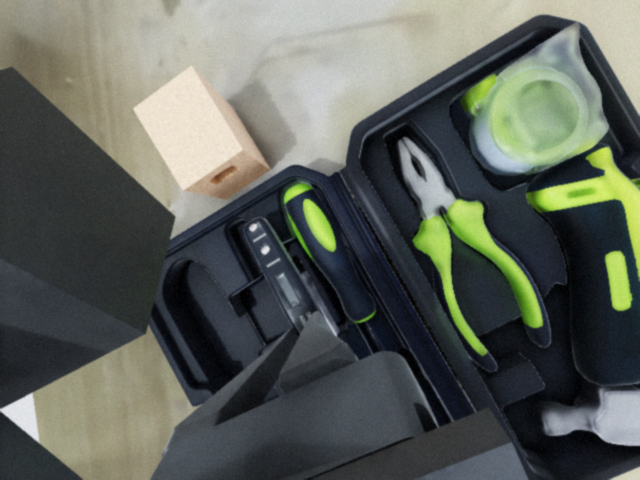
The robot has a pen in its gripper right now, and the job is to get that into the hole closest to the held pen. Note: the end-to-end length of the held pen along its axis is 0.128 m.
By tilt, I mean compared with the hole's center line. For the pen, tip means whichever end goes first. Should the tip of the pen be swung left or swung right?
It should be swung left.

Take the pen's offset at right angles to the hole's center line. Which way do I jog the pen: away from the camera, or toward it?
away

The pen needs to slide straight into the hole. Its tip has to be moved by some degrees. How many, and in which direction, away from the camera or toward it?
8 degrees, toward the camera.
